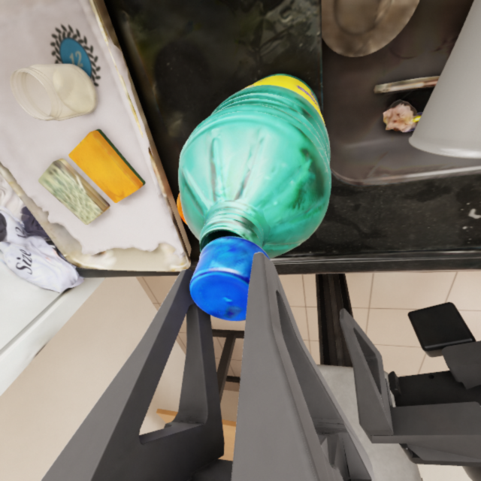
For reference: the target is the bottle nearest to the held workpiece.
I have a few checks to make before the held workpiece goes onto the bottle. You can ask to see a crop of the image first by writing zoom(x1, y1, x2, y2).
zoom(180, 190, 320, 330)
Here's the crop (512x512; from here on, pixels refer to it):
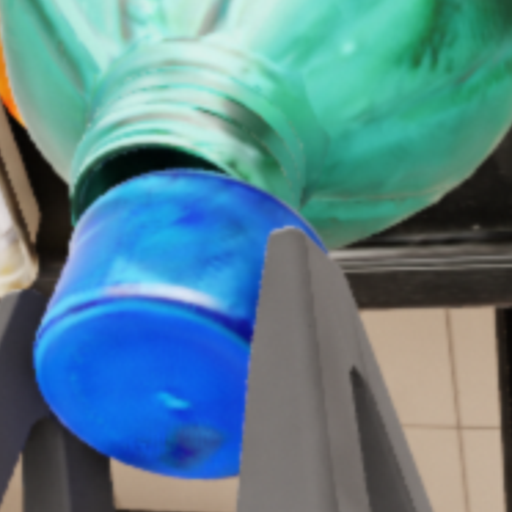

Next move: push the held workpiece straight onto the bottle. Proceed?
Not yet. Move the held workpiece 0.0060 m to the left and 0.0042 m toward the viewer. Then guide it straight on.
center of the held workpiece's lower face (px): (203, 275)
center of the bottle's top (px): (170, 228)
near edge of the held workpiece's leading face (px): (241, 176)
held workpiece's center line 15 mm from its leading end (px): (177, 362)
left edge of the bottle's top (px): (69, 193)
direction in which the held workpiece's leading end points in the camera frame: [0.19, -0.59, 0.78]
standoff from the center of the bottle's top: 0.0017 m
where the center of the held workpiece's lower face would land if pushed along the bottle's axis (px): (206, 266)
